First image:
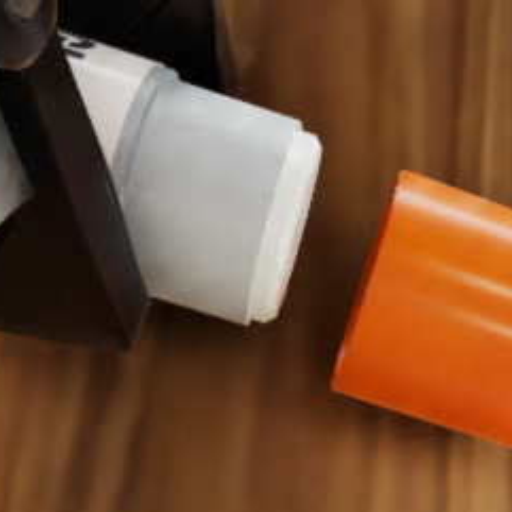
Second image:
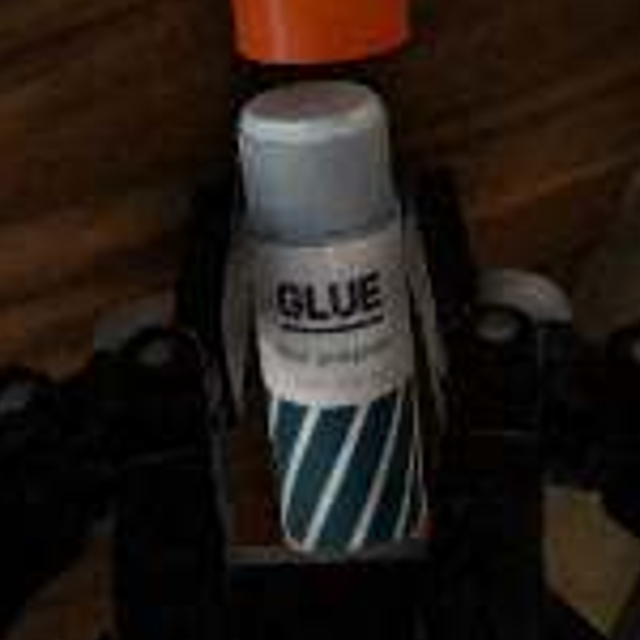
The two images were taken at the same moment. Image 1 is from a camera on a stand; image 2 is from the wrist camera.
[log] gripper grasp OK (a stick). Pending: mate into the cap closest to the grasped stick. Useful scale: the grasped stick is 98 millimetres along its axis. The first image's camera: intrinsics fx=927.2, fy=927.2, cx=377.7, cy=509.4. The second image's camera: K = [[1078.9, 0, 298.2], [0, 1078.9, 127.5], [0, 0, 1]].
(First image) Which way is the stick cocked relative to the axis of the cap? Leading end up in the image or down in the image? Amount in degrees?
1° up

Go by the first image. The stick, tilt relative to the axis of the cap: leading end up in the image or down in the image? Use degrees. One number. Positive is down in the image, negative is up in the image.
-1

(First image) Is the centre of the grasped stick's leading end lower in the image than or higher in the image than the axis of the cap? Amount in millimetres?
2.8 mm higher

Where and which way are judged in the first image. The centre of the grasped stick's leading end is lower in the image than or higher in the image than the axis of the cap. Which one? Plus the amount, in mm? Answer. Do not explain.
2.8 mm higher
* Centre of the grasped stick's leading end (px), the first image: (299, 234)
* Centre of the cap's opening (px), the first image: (364, 282)
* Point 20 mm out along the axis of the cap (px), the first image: (204, 227)
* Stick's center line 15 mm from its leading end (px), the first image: (177, 196)
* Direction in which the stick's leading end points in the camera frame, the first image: [0.96, 0.27, 0.11]
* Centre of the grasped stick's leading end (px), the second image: (309, 99)
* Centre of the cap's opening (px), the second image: (323, 41)
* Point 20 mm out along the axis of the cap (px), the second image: (333, 159)
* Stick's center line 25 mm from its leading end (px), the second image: (324, 240)
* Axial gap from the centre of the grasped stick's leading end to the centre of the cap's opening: 9.2 mm
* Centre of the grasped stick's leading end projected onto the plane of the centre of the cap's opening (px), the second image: (303, 44)
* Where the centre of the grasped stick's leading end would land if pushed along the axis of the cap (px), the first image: (371, 259)
